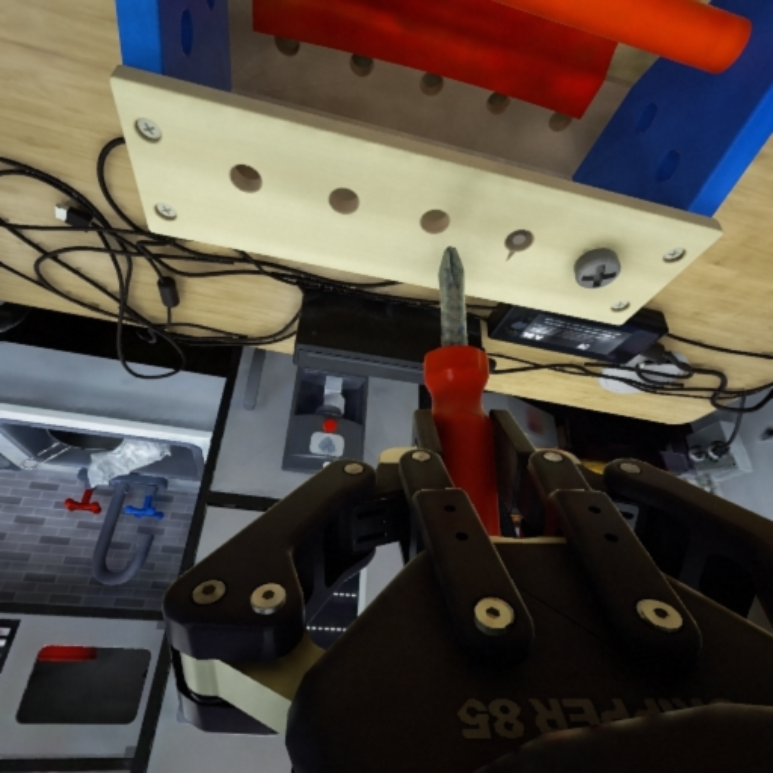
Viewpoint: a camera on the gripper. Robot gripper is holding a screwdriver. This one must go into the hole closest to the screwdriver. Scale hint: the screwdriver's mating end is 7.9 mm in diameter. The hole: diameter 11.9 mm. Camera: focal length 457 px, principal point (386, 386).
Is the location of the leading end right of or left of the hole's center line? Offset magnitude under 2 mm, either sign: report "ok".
right

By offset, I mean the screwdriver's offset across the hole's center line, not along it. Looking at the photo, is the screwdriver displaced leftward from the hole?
No

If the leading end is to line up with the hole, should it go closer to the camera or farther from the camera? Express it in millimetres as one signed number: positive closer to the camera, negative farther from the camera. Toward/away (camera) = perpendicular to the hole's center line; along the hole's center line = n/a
5.0

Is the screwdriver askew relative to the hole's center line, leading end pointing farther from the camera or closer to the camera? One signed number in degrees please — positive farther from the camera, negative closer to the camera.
-9

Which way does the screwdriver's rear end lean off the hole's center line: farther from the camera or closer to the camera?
farther

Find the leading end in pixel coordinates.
(450, 248)

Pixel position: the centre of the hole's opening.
(434, 222)

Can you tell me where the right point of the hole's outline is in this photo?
(448, 220)

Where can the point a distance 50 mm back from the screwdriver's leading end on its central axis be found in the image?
(454, 354)

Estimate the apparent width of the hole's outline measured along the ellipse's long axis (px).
28 px

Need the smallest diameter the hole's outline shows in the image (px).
22 px

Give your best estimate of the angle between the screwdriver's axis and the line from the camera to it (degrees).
53 degrees

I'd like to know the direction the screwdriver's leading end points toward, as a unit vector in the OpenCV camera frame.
[0.02, -0.93, 0.36]

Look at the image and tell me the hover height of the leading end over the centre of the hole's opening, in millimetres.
11.8 mm

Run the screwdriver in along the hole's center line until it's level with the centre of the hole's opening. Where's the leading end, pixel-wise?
(449, 230)

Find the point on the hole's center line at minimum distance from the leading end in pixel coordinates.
(435, 241)

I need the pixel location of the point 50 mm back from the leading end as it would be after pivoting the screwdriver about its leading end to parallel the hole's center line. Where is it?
(454, 343)

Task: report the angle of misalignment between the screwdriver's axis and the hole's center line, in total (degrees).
9 degrees
